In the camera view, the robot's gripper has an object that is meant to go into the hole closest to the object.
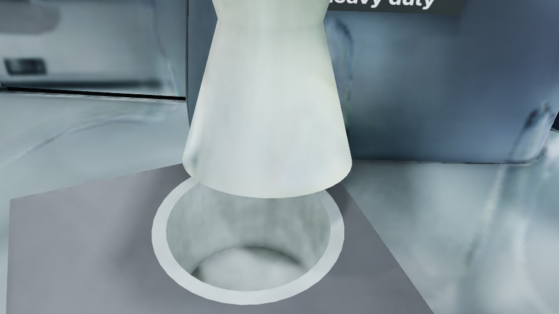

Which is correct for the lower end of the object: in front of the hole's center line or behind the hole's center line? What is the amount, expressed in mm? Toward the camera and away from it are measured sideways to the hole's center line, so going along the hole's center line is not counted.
0.5 mm behind

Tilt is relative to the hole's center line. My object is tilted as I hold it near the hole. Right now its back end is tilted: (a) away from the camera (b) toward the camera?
a

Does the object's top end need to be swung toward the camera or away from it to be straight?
The top end needs to be swung toward the camera.

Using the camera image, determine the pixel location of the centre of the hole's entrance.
(249, 223)

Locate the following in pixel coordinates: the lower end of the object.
(267, 155)

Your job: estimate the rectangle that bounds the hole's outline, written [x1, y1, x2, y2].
[166, 170, 330, 290]

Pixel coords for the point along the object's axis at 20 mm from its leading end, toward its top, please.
(269, 81)

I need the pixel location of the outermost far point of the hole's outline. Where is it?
(250, 170)

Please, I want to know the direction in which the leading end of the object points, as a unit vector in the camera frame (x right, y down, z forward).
[-0.03, 0.89, 0.45]

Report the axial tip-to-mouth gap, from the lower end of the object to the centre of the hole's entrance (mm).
25.0

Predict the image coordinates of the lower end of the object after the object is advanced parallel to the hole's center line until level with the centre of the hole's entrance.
(266, 221)

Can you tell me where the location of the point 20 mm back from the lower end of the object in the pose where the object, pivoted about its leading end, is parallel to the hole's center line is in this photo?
(268, 90)
